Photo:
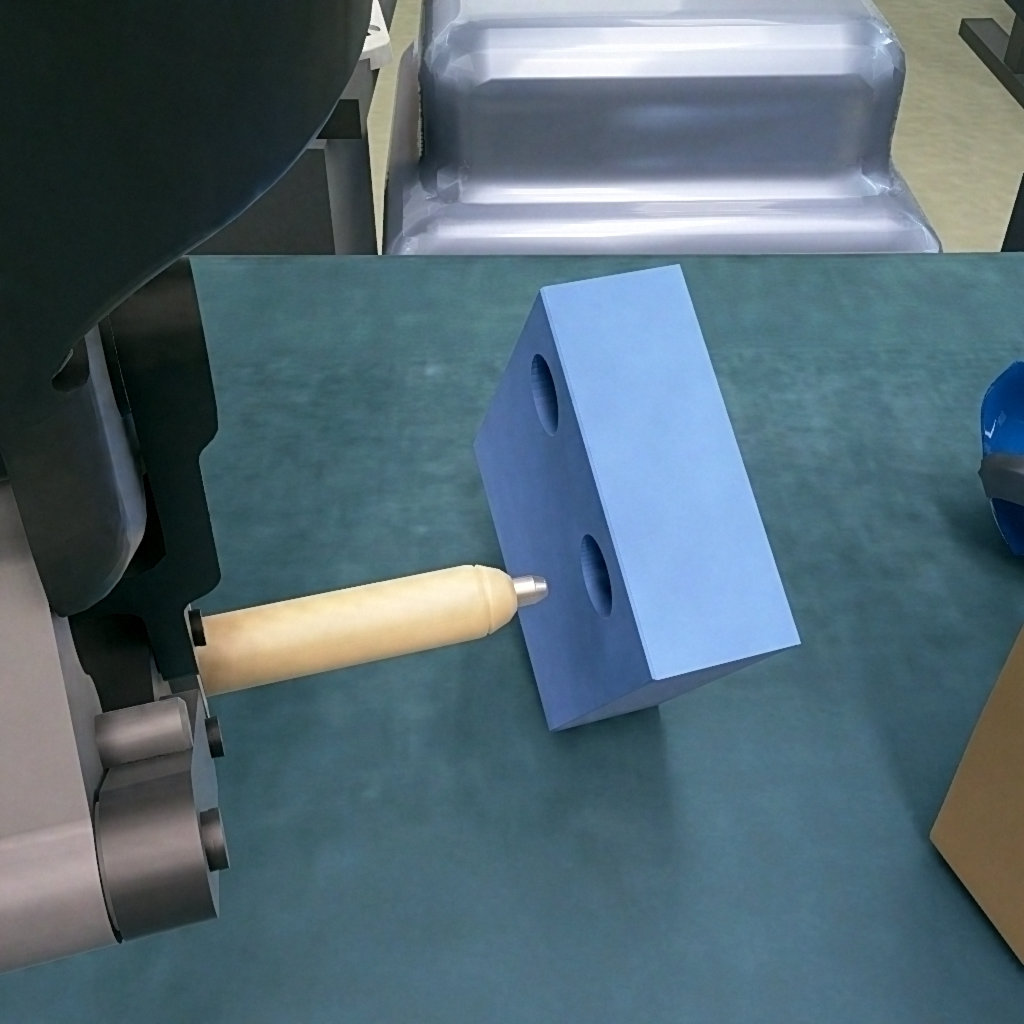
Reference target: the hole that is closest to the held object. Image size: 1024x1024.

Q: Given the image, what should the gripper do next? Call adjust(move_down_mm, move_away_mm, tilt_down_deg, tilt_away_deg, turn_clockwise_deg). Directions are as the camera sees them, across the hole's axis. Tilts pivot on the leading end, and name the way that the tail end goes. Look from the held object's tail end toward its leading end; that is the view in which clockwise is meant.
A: adjust(0.3, 0.5, 1, 1, 0)
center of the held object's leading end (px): [546, 586]
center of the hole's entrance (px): [596, 576]
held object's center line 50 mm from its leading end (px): [257, 646]
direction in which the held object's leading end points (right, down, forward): [0.95, -0.18, 0.24]
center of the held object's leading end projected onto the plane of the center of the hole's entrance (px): [596, 574]
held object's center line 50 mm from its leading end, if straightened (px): [258, 652]
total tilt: 1°
